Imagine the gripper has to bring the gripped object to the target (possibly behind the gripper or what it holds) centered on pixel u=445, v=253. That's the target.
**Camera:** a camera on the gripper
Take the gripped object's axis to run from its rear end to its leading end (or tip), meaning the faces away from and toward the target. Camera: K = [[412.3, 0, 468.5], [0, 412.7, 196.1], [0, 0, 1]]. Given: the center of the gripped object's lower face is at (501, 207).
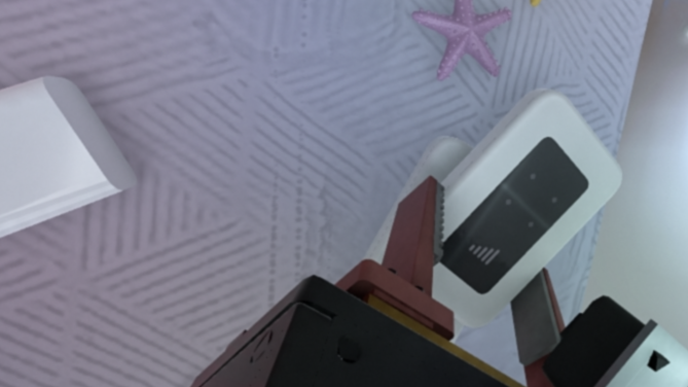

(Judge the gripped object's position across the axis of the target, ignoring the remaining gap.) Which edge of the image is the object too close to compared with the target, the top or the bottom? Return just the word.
top

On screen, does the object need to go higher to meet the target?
No

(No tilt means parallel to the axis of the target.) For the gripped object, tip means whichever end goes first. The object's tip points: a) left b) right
b

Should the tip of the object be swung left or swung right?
It should be swung left.

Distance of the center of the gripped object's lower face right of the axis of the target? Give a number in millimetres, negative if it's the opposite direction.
22.0

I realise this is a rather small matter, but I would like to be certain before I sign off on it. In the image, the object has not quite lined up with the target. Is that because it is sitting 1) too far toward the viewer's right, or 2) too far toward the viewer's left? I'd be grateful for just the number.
1

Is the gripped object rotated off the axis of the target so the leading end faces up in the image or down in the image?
up

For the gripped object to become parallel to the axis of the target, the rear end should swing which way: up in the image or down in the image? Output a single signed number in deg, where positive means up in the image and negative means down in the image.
6

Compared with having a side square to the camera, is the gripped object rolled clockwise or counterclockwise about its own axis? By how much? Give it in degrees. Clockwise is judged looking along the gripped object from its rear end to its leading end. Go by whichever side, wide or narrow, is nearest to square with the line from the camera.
clockwise, 3°

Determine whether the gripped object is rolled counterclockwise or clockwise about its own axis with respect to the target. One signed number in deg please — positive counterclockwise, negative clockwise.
-12

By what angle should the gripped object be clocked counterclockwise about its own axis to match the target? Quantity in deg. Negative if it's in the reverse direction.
12
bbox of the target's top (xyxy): [335, 130, 542, 362]
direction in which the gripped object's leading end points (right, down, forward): [-0.30, -0.30, 0.91]
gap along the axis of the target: 12.4 mm
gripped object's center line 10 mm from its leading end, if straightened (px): (512, 212)
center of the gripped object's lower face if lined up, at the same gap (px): (454, 262)
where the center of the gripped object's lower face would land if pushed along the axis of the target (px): (490, 201)
